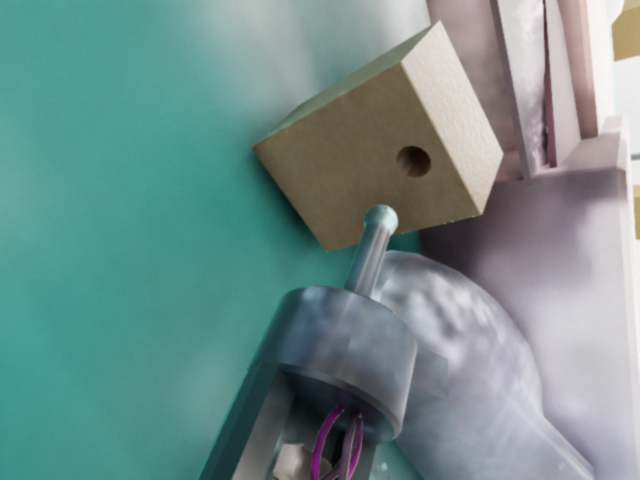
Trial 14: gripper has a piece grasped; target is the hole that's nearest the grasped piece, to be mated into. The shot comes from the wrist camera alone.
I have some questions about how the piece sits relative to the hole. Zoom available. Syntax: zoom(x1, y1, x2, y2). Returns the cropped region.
zoom(310, 100, 520, 310)
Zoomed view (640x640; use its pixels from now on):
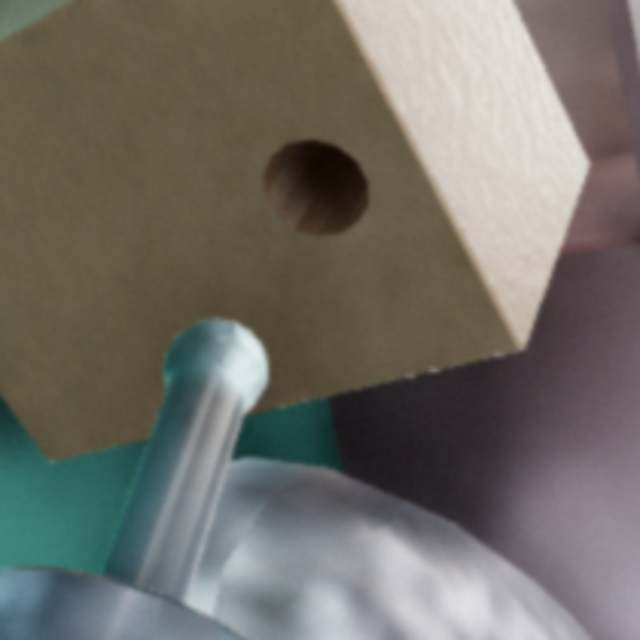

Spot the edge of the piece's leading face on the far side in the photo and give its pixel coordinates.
(210, 361)

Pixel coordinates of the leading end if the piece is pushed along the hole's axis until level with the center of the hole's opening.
(311, 197)

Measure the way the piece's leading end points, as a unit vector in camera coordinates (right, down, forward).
[0.32, -0.72, 0.62]

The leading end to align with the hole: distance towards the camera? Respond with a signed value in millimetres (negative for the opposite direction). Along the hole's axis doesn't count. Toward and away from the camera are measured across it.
0.9

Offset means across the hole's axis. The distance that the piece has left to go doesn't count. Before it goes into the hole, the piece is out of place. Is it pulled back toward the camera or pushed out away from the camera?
Pushed out

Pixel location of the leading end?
(226, 336)

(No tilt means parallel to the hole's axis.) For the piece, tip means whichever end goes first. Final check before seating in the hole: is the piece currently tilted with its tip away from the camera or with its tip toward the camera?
It is tilted with its tip 1.7° toward the camera.

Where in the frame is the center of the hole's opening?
(314, 189)

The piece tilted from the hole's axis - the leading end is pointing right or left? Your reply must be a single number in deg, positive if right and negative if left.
-9.3

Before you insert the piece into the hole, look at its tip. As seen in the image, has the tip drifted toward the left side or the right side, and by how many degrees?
The left side, 9.3 degrees

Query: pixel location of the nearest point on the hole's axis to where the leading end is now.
(229, 327)

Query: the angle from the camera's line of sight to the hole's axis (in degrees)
34.9°

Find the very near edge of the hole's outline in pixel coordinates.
(340, 148)
